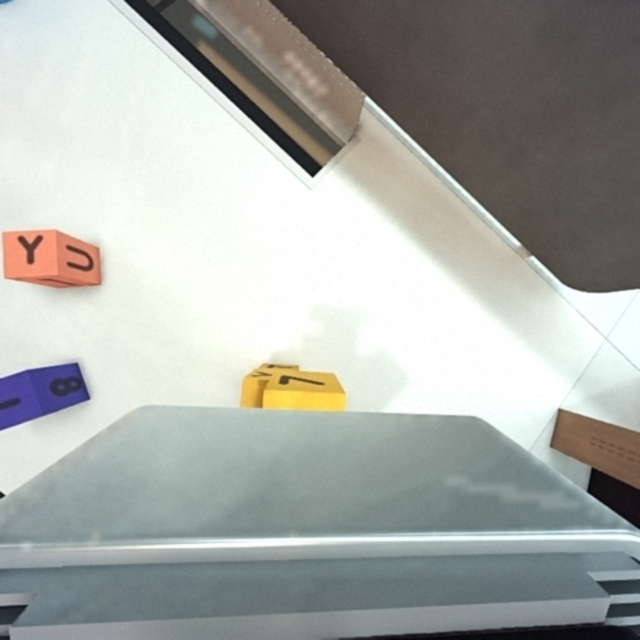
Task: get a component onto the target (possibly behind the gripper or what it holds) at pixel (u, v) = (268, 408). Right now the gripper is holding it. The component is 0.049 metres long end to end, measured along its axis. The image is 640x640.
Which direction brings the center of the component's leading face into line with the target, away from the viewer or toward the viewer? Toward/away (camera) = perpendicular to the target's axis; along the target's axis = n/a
Away
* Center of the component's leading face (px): (302, 400)
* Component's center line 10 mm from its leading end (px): (302, 405)
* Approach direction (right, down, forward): [-0.10, 0.05, 0.99]
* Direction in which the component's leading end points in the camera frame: [-0.08, 0.00, 1.00]
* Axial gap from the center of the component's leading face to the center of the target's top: 17.3 mm
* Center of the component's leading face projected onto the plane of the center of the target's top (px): (302, 394)
